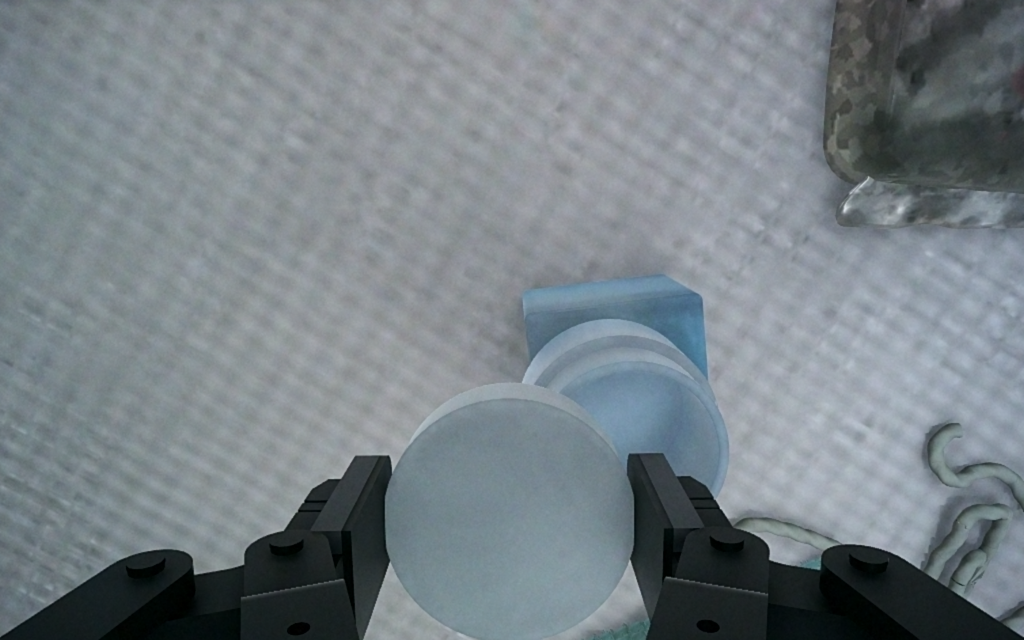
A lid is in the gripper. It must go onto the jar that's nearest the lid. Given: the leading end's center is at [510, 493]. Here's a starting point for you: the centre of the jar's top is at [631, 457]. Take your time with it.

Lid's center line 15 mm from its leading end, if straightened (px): [511, 523]
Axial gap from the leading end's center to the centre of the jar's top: 0.5 cm
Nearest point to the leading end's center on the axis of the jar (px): [635, 466]
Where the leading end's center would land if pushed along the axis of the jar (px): [510, 483]
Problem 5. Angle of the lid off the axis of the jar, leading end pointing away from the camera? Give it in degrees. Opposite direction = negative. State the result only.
4
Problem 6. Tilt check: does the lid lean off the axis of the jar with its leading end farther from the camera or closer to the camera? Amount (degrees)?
Farther, 4°
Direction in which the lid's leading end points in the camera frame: [0.02, -0.11, 0.99]
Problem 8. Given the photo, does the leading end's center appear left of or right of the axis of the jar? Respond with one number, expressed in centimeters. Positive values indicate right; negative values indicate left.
-2.8
